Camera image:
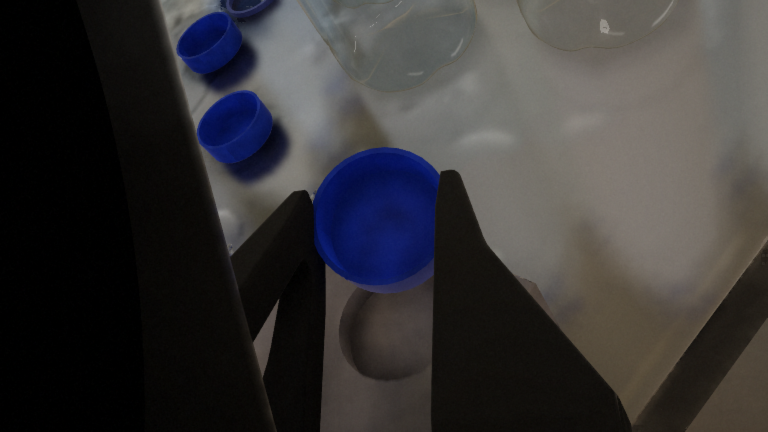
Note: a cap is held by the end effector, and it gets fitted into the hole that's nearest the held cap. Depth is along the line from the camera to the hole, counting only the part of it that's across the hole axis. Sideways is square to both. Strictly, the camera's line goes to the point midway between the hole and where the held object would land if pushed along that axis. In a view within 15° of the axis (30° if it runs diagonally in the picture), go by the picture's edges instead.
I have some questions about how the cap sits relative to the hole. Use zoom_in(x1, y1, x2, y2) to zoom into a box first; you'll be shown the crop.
zoom_in(220, 112, 540, 432)
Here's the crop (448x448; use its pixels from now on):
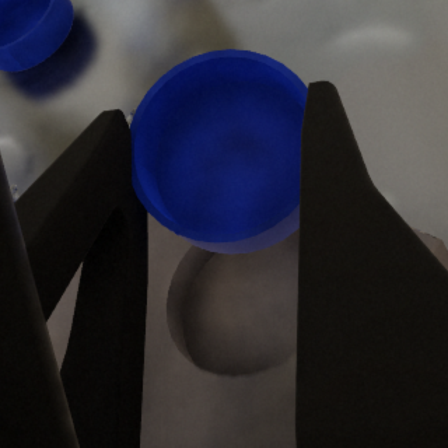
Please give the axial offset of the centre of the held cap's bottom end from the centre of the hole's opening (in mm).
26.4
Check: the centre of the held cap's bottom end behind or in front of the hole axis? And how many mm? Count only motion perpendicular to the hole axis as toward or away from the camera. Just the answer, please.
0.0 mm
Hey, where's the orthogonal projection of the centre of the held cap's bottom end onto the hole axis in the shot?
(179, 213)
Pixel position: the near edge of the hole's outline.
(297, 351)
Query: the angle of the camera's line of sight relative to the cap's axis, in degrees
20
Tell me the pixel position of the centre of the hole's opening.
(247, 288)
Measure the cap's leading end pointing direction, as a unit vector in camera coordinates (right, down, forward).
[0.22, 0.29, 0.93]
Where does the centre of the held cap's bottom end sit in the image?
(238, 163)
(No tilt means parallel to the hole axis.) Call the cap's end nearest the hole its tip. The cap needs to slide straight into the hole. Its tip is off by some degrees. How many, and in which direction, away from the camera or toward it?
22 degrees, away from the camera.
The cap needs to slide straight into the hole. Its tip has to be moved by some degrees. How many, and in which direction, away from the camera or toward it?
22 degrees, toward the camera.
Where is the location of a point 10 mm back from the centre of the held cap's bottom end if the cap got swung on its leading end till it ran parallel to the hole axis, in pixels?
(211, 128)
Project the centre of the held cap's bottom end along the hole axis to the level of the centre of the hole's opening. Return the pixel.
(300, 243)
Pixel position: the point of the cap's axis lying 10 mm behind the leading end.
(224, 145)
